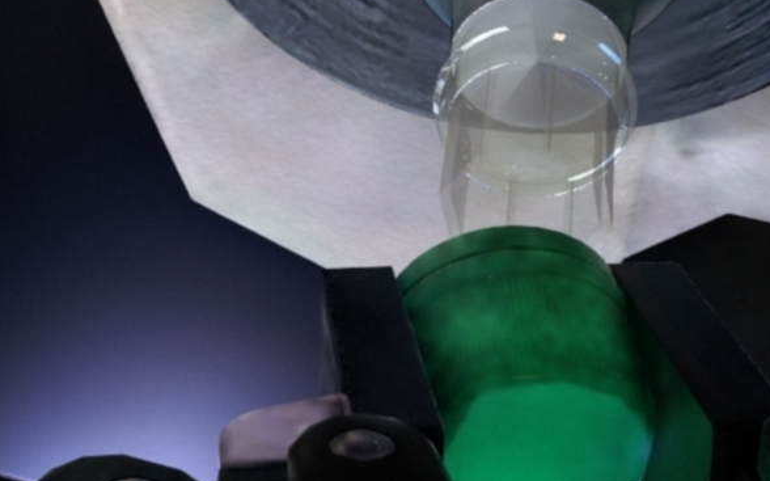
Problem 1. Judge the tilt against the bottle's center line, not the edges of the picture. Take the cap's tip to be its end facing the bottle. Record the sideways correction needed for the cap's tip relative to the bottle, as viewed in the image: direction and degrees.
Right, 12°
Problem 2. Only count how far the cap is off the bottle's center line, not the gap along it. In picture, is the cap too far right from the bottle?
No
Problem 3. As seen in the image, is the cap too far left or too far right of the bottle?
Too far left
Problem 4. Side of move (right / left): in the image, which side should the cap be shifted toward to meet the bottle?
Right
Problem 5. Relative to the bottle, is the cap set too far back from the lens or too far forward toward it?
Too far forward toward the lens, 8 mm.
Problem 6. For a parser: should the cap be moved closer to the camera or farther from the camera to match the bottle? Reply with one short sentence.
It should be moved farther from the camera.
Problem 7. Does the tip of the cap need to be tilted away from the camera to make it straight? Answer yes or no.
no
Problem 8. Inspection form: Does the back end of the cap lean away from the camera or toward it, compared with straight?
The back end leans 2° toward the camera.
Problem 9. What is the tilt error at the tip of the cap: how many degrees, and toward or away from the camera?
2° away from the camera
